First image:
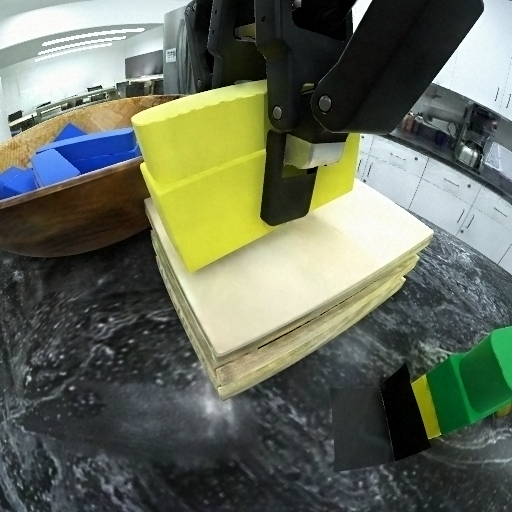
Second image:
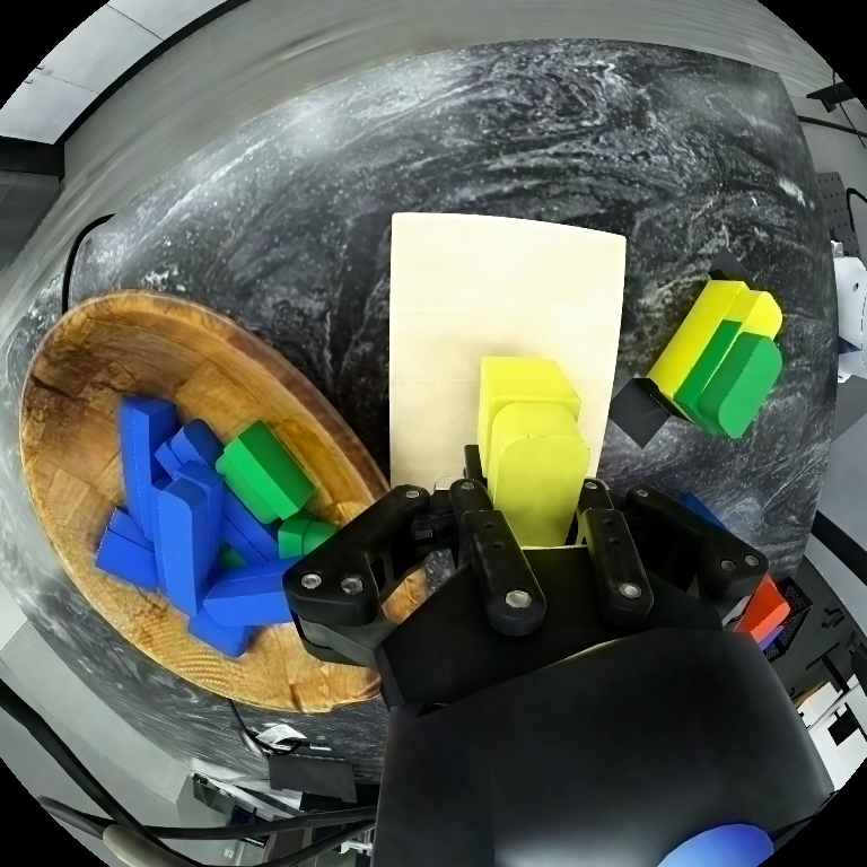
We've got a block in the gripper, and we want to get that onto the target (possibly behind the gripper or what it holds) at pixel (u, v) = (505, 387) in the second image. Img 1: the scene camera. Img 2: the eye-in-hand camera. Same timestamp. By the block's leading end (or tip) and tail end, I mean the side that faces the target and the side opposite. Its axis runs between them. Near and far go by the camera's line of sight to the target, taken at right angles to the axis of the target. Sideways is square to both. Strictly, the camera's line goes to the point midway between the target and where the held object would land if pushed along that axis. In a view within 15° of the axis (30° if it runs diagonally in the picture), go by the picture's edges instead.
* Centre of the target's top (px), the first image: [303, 210]
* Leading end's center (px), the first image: [265, 207]
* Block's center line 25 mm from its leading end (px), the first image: [262, 162]
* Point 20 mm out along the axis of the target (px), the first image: [309, 179]
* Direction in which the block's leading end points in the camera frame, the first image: [0.09, 0.67, 0.74]
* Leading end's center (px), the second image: [509, 452]
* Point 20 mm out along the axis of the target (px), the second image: [512, 398]
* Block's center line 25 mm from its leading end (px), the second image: [516, 486]
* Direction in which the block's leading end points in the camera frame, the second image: [0.05, -0.52, 0.85]
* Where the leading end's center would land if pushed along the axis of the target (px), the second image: [506, 444]
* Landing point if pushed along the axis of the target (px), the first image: [263, 225]
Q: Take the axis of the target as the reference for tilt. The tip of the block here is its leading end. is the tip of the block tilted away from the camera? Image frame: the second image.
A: no
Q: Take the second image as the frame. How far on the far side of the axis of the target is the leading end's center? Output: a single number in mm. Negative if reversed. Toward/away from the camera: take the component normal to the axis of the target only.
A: 26.9
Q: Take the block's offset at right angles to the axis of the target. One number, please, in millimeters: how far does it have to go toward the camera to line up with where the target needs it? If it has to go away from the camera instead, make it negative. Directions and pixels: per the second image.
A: +26.9 mm
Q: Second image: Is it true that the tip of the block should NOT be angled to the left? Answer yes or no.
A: no
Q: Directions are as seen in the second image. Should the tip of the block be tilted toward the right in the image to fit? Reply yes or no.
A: no
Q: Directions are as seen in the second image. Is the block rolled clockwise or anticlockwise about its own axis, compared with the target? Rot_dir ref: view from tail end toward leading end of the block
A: Anticlockwise
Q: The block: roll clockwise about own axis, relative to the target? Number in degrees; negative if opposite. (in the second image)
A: -2
